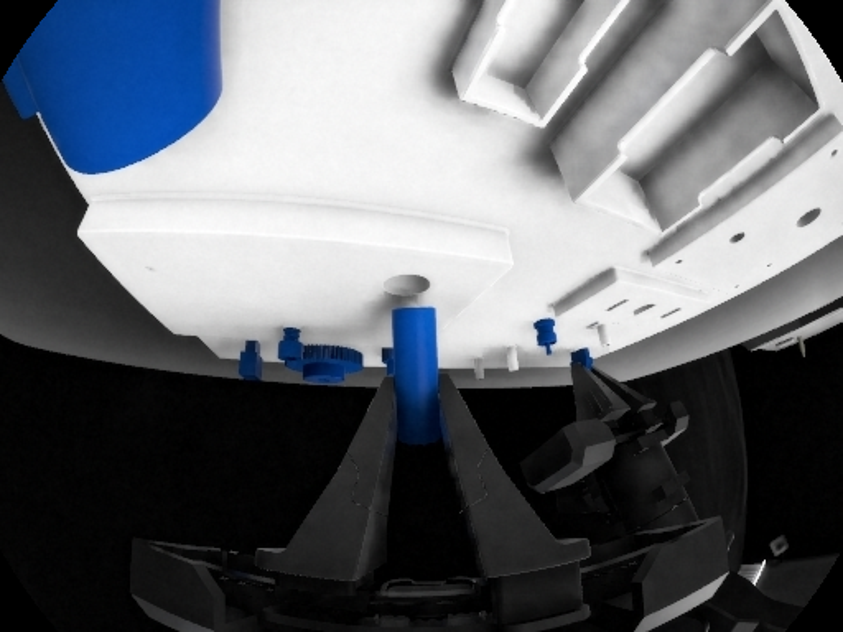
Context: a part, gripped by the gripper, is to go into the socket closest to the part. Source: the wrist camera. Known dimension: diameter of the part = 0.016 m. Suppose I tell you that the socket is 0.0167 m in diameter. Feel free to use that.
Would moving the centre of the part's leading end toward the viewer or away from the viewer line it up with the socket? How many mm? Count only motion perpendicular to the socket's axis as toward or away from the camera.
4 mm toward

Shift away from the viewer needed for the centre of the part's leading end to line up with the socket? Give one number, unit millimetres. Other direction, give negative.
-4

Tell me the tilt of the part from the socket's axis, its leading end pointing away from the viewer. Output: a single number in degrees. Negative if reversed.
-20.7

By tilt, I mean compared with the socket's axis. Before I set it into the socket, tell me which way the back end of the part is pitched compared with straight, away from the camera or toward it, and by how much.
Away from the camera by 20.7°

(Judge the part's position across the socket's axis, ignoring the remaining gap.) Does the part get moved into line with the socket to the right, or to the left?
left

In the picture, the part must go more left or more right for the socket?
More left

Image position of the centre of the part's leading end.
(413, 308)

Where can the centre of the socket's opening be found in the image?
(406, 285)

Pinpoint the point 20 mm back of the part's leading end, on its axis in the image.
(415, 363)

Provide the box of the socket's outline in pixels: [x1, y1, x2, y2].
[383, 274, 429, 295]

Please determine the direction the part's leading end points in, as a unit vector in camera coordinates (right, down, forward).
[-0.04, -1.00, 0.00]

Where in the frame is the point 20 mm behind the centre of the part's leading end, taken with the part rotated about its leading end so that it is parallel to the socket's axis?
(416, 362)

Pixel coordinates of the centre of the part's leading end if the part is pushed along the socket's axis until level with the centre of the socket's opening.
(412, 290)

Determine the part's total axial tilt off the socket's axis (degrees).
20.7
